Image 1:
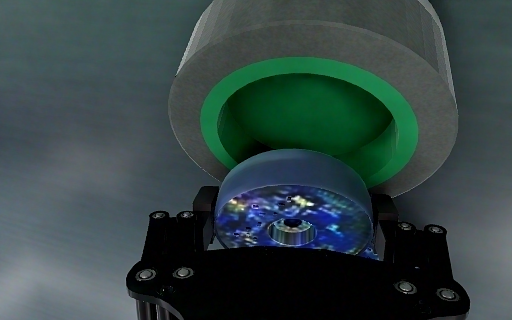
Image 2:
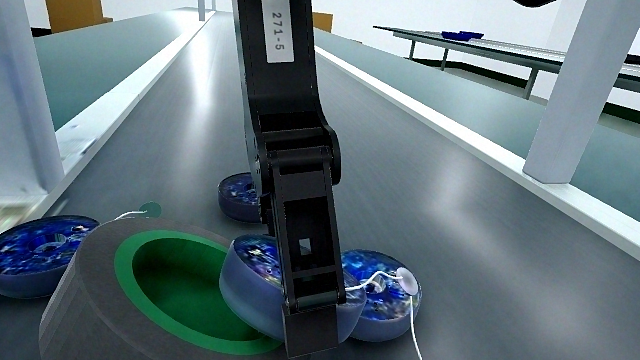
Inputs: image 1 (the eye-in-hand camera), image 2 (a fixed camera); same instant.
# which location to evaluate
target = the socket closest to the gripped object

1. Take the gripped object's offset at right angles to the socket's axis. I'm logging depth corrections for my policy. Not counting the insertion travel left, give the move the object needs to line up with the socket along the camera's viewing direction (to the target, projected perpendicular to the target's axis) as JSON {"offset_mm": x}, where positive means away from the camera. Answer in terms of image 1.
{"offset_mm": -33.7}

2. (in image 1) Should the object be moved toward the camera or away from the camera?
toward the camera

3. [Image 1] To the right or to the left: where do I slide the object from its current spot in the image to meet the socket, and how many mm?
To the right, 1.8 mm

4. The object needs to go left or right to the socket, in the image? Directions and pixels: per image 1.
Right

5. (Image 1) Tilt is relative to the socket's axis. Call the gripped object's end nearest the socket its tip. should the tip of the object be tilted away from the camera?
no

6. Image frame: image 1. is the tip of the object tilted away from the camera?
yes

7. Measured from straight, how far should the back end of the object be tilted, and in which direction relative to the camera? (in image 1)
7°, away from the camera

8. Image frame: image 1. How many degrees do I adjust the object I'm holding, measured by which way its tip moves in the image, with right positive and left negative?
5°

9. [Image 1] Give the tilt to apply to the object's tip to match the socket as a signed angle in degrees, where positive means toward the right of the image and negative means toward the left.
+5°
